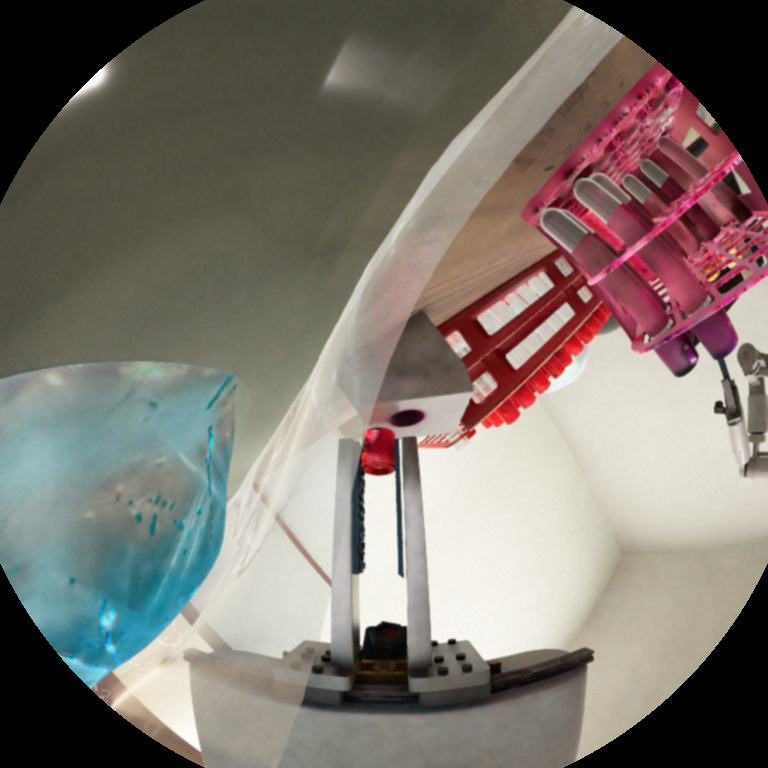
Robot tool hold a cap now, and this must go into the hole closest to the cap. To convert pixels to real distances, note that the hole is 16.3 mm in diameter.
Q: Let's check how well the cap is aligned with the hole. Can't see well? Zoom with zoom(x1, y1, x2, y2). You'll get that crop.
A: zoom(260, 350, 430, 520)
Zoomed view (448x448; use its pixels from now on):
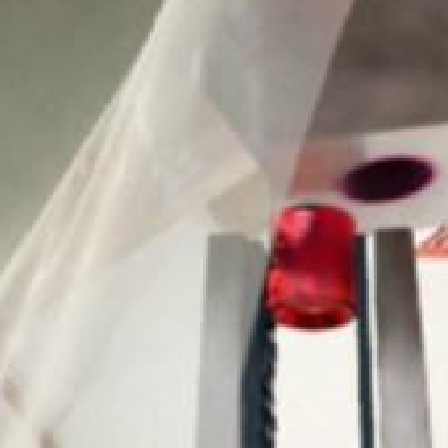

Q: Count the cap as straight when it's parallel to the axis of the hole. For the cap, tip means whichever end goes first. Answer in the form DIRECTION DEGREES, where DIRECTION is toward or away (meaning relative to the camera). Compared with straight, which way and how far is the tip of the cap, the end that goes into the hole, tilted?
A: away 5

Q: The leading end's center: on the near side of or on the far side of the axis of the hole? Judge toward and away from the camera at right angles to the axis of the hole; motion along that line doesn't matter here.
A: near side

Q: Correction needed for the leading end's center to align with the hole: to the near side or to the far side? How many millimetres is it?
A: 4.3 mm to the far side

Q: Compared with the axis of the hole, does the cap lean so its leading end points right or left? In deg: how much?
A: 6° right

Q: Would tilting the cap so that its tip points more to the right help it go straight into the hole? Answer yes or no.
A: no

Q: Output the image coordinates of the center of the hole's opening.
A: (387, 181)

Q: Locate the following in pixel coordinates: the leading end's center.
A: (313, 225)

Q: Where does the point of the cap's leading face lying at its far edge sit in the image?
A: (317, 245)

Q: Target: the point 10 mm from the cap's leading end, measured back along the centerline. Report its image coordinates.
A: (313, 280)

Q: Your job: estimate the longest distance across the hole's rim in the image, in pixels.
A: 94

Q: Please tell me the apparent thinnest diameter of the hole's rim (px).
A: 42

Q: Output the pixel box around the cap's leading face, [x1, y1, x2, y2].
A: [269, 202, 357, 245]

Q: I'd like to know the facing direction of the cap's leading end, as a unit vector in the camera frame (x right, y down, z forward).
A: [-0.01, -0.78, 0.63]

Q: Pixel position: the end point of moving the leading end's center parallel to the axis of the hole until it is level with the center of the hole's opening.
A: (307, 182)

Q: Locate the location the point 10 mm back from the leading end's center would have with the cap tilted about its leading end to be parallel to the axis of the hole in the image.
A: (320, 281)
